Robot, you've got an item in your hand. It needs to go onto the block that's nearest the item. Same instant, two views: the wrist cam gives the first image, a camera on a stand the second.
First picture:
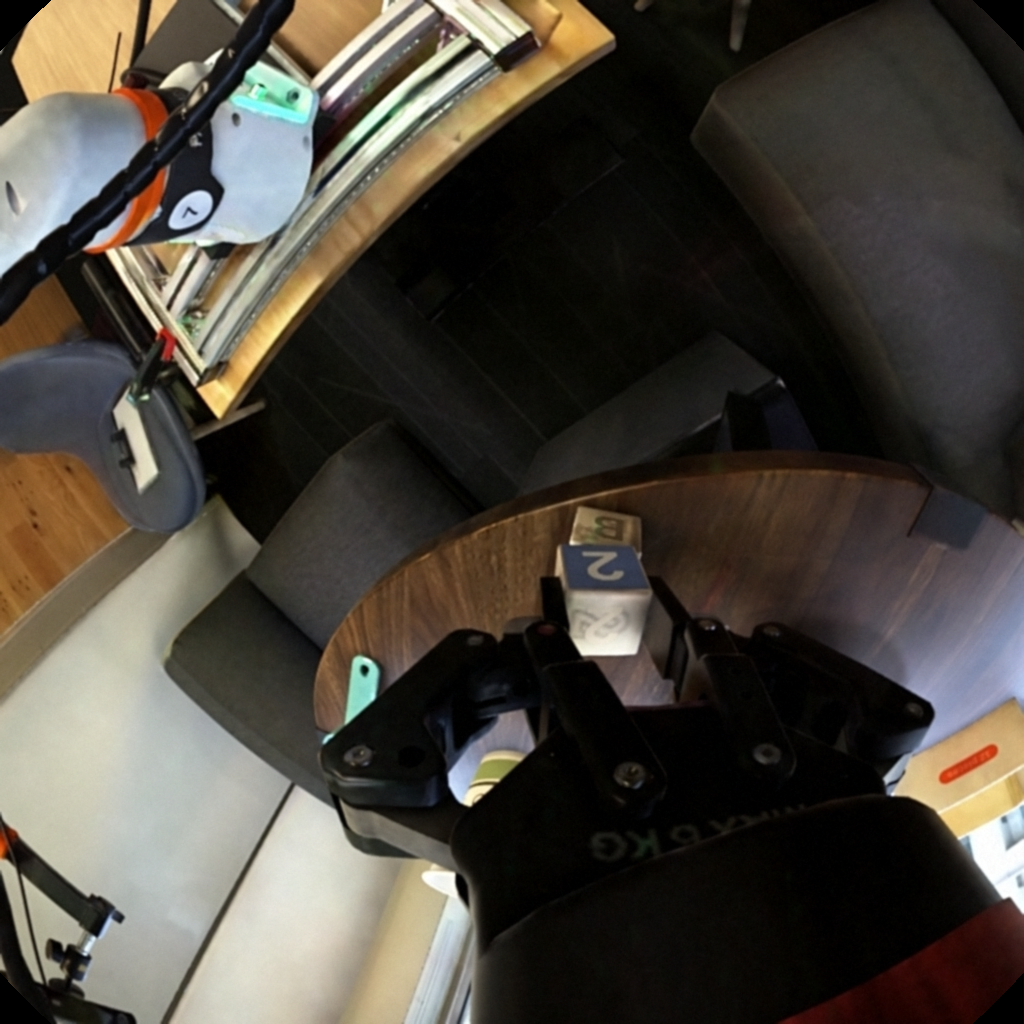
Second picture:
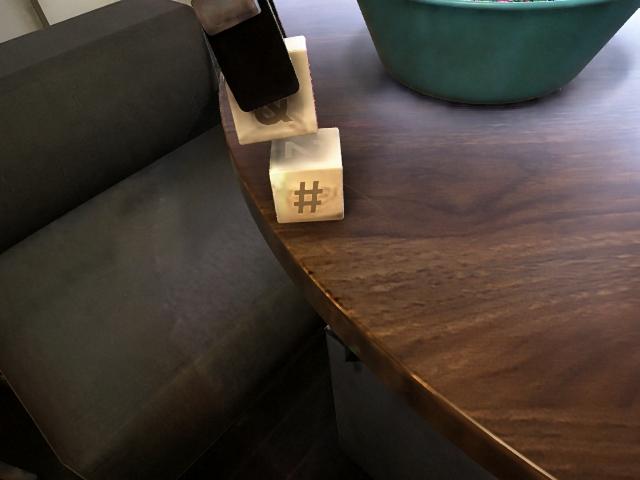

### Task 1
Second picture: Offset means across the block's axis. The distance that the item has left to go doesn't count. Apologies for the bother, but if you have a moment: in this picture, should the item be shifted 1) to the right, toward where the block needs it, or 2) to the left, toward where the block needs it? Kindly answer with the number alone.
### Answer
1
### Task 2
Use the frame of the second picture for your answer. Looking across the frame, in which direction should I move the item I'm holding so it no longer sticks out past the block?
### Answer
To the right.
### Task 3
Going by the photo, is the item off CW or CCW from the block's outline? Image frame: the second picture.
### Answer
It's off 2.8° CCW.
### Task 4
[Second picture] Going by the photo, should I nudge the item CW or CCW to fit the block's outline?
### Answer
Nudge it 2.8° CW.
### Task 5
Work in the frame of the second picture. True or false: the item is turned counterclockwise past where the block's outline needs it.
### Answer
True
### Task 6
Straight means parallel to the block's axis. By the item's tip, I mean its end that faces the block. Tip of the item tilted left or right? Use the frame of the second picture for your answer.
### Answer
Right
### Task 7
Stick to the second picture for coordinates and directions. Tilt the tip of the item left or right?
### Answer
Left
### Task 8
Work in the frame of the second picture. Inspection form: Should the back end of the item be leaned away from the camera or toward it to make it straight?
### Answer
The back end should be leaned 13.3° toward the camera.
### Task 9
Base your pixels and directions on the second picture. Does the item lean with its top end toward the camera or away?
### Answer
away
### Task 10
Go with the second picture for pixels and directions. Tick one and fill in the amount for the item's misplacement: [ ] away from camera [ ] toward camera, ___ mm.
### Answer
Toward camera, 2.9 mm
